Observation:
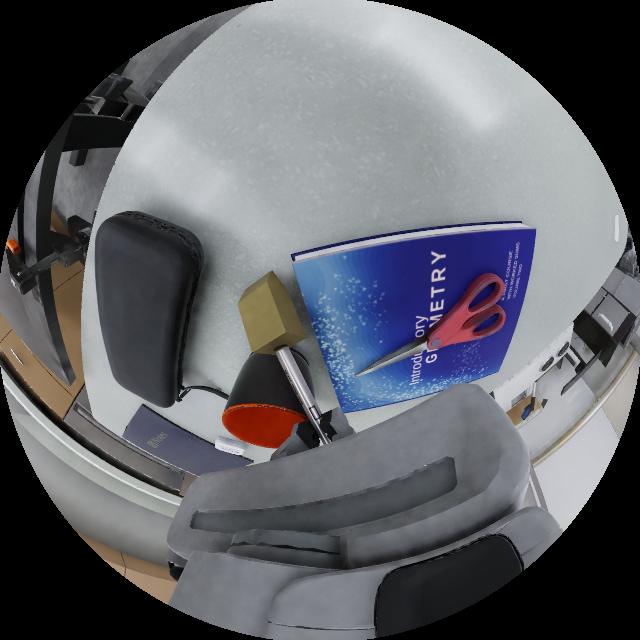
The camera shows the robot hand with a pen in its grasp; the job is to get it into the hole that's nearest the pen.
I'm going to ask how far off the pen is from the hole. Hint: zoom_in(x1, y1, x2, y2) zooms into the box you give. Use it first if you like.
zoom_in(240, 300, 340, 400)
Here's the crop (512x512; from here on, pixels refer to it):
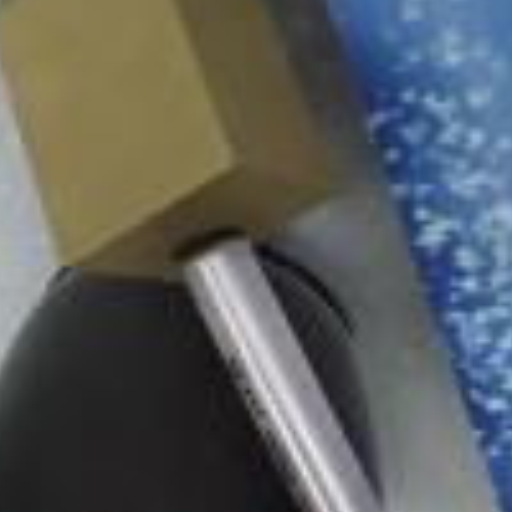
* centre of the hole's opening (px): (206, 245)
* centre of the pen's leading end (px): (212, 251)
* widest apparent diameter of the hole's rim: 79 px
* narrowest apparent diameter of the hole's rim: 24 px
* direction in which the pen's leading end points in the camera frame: [-0.45, -0.87, 0.18]
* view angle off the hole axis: 72°
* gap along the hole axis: 2.8 mm
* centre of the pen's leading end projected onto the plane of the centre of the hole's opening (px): (206, 235)
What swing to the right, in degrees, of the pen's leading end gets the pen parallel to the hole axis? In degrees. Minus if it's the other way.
5
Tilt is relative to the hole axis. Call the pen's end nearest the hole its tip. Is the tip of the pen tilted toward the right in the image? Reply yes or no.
no
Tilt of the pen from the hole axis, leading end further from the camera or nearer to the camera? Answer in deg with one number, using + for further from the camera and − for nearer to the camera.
-10
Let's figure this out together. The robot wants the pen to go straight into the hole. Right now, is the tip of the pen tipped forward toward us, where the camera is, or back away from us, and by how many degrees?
Forward toward us, 10 degrees.
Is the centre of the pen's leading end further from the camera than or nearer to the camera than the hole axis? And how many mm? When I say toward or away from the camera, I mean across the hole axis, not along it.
Unclear from this view: somewhere between 10.0 mm nearer and 1.0 mm further. I'd look again from closer, or from another side.
